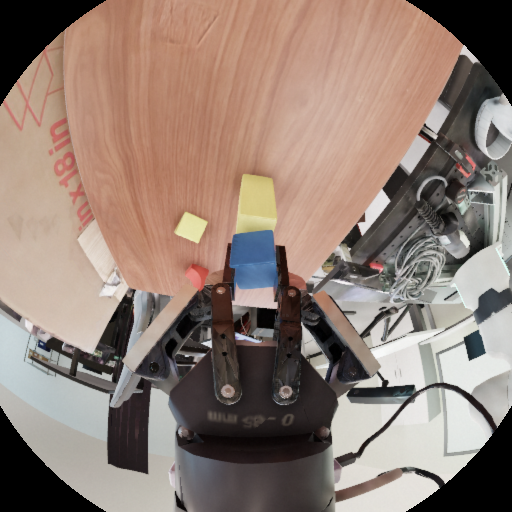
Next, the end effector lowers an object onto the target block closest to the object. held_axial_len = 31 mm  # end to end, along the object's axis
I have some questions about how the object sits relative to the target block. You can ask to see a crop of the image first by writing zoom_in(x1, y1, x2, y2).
zoom_in(220, 190, 320, 290)
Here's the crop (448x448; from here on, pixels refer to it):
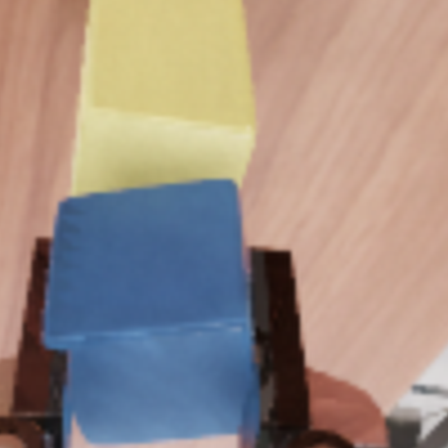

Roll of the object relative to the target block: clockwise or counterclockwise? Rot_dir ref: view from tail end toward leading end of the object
counterclockwise

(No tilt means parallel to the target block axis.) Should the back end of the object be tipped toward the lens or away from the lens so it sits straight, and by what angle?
Away from the lens, 3°

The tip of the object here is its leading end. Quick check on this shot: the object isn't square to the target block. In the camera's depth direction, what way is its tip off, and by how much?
Away from the camera, 3°

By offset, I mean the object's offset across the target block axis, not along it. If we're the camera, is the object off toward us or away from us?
away from us

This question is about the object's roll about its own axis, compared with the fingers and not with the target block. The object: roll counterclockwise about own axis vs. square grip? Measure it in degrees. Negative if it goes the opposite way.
13

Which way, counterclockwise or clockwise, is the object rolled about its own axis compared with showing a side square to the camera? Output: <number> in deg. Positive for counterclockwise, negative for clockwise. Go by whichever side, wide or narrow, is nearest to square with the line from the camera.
9
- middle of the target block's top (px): [158, 184]
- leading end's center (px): [160, 246]
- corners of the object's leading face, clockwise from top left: [54, 193], [237, 171], [253, 293], [94, 309]
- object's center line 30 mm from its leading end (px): [159, 388]
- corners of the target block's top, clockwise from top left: [84, 111], [261, 134], [221, 247], [66, 229]
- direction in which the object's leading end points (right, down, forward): [0.00, -0.76, 0.65]
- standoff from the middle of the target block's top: 0.8 cm
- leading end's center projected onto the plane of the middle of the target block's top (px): [160, 212]
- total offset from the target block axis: 0.7 cm
